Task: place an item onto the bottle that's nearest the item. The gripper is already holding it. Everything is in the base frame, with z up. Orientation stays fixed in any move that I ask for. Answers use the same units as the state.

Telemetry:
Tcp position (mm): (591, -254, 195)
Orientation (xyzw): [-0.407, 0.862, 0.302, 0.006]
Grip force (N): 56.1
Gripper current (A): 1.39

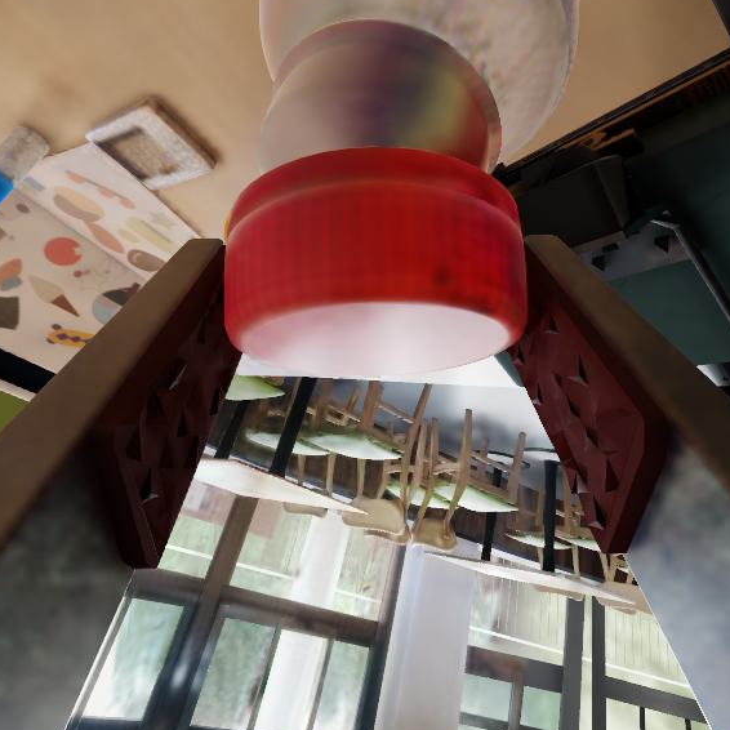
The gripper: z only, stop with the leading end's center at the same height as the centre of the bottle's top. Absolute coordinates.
(591, -254, 187)
